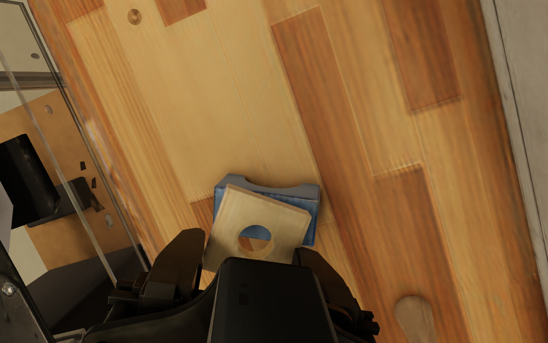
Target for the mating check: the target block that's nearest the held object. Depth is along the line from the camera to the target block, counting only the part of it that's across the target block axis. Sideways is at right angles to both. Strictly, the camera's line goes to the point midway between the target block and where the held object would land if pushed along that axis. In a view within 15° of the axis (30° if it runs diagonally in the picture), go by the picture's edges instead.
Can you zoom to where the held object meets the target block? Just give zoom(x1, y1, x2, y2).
zoom(160, 120, 370, 330)
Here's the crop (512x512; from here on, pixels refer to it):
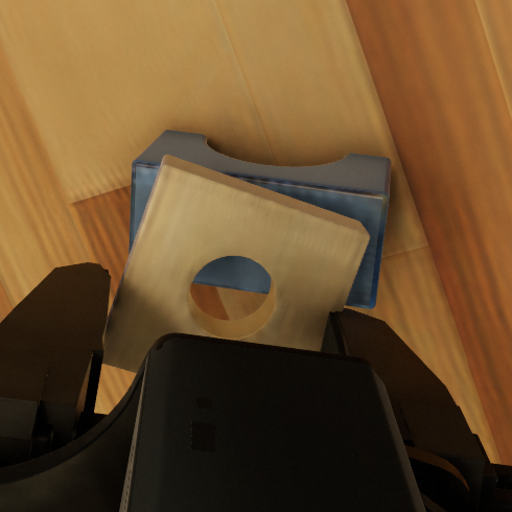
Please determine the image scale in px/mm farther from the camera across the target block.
3.9
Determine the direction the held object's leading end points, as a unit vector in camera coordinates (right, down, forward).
[-0.10, -0.16, 0.98]
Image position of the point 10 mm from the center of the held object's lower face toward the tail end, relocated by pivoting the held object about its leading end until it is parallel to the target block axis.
[221, 301]
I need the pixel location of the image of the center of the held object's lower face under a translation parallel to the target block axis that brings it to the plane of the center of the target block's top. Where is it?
[251, 237]
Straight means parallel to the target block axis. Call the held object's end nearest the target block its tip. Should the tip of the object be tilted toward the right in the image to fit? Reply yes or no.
yes
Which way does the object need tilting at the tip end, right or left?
Right
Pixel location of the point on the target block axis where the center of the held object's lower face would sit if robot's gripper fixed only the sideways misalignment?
[233, 278]
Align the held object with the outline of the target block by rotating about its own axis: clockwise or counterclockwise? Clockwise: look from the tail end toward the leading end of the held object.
counterclockwise
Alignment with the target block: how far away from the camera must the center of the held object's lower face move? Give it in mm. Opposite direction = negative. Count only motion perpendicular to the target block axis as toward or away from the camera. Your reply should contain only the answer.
-0.4
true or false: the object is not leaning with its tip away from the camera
false
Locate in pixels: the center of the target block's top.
[252, 236]
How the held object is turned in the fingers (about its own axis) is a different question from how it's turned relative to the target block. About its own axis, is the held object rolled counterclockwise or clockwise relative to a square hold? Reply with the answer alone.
clockwise
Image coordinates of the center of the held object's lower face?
[231, 279]
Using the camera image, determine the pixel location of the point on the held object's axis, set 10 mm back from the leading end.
[234, 296]
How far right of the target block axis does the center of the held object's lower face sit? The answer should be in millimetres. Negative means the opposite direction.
-0.2
